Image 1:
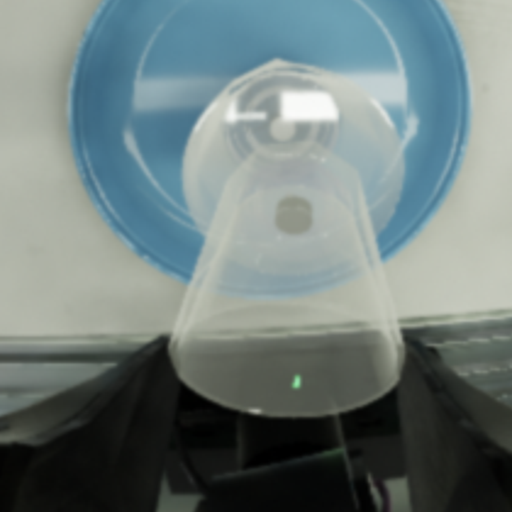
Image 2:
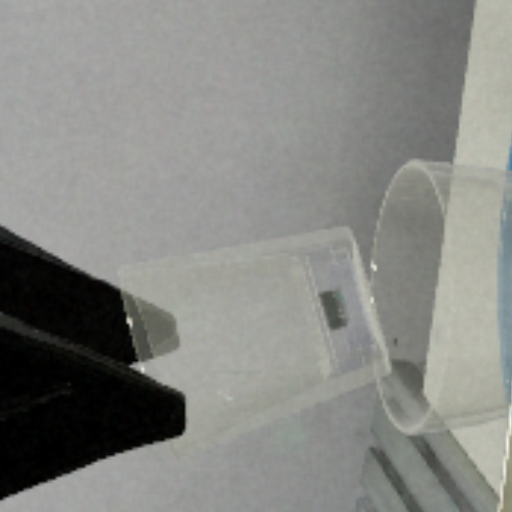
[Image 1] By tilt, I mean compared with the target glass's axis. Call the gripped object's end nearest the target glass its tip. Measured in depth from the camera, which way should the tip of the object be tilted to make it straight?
Away from the camera
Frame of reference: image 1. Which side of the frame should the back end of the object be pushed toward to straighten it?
Right
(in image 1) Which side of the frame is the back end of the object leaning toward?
Left
